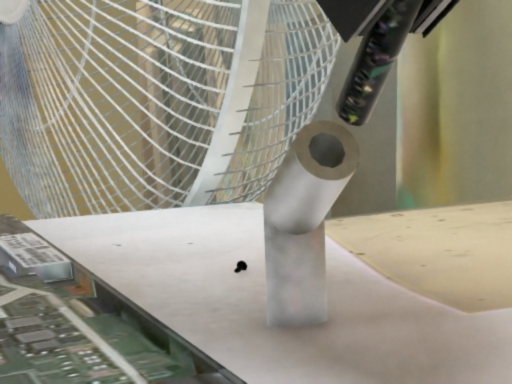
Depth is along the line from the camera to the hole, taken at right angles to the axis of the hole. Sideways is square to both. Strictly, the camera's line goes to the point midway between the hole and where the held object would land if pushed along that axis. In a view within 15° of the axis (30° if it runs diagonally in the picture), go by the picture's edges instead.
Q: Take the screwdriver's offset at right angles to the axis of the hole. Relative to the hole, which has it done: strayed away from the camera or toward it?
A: away
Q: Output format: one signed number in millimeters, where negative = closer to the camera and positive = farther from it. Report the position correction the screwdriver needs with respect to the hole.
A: -1
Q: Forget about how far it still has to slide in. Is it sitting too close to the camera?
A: No
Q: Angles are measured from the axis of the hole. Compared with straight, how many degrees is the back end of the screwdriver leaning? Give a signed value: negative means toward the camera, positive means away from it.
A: +4°
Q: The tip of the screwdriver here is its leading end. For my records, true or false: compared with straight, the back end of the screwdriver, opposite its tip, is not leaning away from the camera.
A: False
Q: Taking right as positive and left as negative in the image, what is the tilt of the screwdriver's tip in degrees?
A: 5°
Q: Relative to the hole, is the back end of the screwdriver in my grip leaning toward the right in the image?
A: No
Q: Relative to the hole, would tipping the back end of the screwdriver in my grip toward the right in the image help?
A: Yes
